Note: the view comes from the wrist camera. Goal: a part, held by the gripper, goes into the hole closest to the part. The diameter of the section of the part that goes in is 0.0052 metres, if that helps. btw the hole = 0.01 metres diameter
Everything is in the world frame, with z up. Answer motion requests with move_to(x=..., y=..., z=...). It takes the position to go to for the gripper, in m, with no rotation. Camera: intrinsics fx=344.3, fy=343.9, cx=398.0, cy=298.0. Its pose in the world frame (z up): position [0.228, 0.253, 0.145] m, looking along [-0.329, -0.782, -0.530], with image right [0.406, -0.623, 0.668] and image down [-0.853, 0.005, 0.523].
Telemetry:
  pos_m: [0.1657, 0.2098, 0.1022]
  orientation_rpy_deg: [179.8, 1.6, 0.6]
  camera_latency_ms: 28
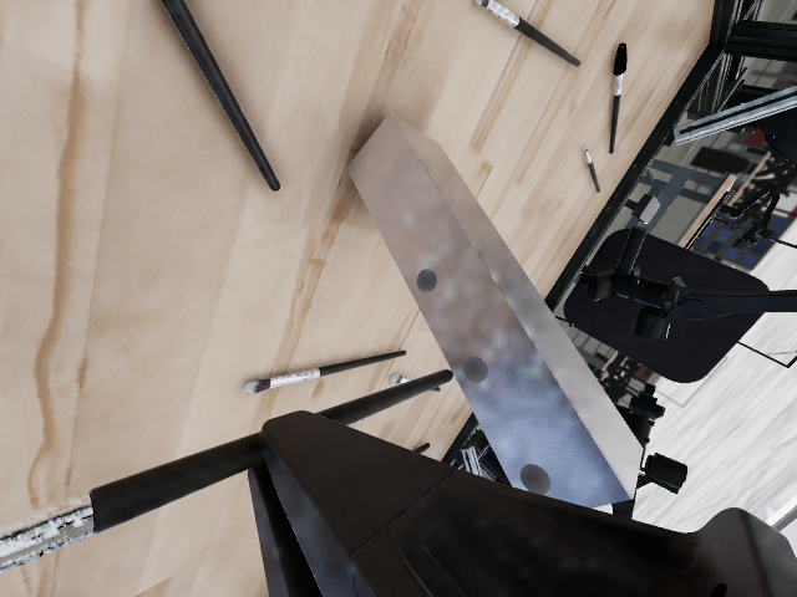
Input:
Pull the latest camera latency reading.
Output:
28 ms

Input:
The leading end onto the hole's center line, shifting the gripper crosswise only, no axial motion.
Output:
move_to(x=0.1725, y=0.2098, z=0.1087)

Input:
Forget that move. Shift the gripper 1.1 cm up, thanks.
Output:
move_to(x=0.1657, y=0.2098, z=0.1132)
